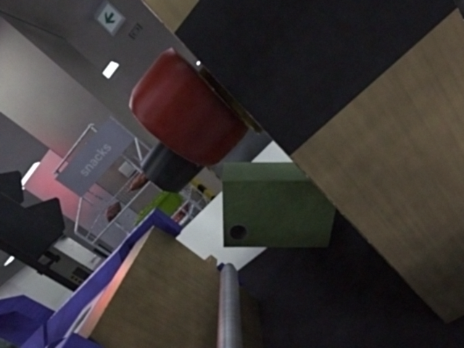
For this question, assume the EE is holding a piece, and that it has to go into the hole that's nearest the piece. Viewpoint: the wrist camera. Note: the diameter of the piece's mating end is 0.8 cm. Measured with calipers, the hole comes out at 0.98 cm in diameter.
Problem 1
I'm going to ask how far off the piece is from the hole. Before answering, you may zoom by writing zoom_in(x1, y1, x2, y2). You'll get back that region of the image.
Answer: zoom_in(160, 218, 290, 348)
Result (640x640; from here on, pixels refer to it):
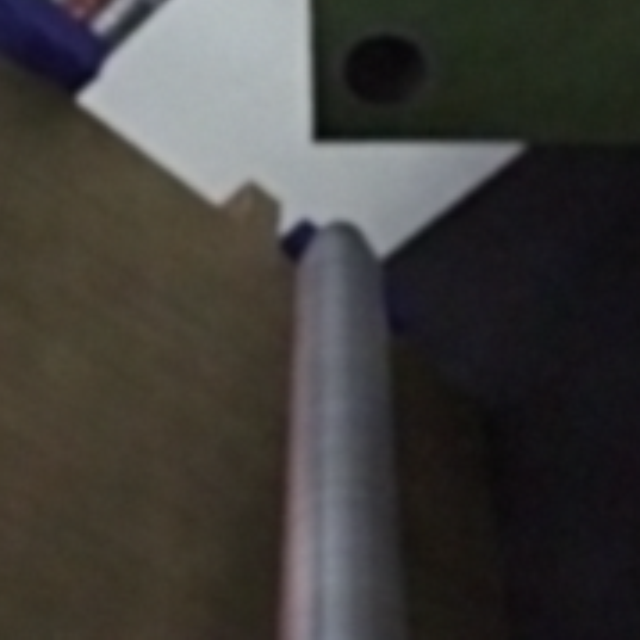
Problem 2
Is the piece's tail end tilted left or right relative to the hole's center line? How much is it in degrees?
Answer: Right, 1°
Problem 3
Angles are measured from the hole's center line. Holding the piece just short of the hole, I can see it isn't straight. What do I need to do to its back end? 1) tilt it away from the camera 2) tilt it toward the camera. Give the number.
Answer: 1
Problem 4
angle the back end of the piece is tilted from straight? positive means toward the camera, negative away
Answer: +9°
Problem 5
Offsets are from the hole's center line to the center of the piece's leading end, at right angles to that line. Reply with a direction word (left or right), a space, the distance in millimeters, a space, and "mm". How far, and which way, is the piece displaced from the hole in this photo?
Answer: left 5.2 mm
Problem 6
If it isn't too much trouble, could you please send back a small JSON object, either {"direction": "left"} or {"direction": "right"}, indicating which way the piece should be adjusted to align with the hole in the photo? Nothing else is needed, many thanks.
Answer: {"direction": "right"}
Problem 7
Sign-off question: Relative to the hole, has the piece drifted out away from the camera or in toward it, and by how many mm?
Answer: Out away from the camera, 5.0 mm
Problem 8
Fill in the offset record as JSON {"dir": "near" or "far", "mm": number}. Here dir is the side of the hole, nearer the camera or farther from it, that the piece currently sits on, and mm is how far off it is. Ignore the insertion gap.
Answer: {"dir": "far", "mm": 5.0}
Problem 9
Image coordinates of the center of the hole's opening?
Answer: (384, 70)
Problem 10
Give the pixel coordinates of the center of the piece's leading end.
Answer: (339, 240)
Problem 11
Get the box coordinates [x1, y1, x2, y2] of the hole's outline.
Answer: [342, 33, 427, 105]
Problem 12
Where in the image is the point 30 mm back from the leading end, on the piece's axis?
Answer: (342, 518)
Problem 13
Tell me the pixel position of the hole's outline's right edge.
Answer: (427, 69)
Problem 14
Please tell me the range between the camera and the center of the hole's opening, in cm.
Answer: 12.2 cm
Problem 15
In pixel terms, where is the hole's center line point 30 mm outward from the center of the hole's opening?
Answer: (396, 281)
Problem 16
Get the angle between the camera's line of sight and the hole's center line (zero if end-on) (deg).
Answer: 37°
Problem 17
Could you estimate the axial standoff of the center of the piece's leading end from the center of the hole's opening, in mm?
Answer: 20.2 mm
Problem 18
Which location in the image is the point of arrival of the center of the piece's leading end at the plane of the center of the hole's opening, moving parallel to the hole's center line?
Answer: (340, 106)
